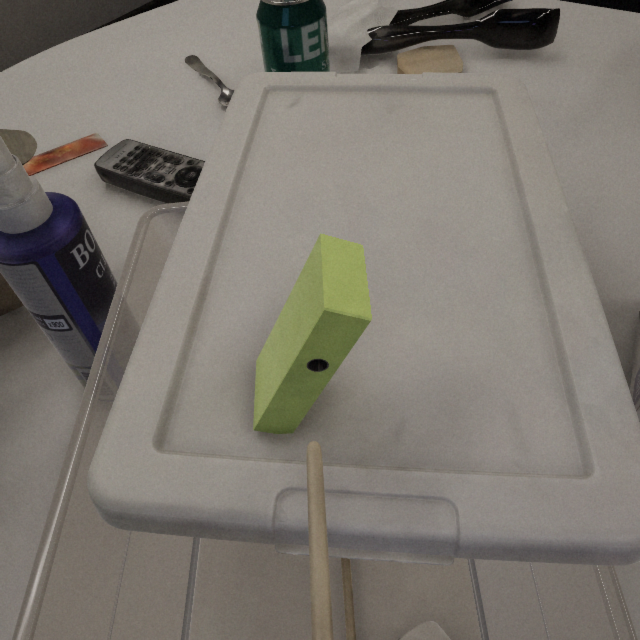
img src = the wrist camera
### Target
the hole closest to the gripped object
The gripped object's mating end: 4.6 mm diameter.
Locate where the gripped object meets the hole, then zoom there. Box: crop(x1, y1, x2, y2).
crop(180, 330, 430, 580)
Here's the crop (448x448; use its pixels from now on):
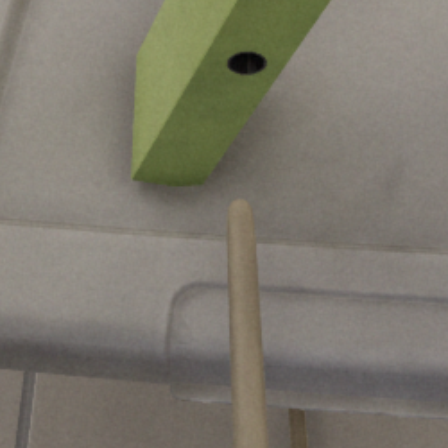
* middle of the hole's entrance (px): (246, 63)
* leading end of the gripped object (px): (239, 205)
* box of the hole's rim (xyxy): [229, 53, 264, 73]
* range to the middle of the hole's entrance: 18.3 cm
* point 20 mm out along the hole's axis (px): (250, 161)

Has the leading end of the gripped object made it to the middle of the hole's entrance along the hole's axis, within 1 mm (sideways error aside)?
no
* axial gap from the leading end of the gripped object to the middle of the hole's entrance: 28 mm
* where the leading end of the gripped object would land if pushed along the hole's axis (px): (235, 63)
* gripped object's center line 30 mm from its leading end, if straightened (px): (245, 396)

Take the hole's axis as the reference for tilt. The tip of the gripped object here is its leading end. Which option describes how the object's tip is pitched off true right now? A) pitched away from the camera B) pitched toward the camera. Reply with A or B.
A
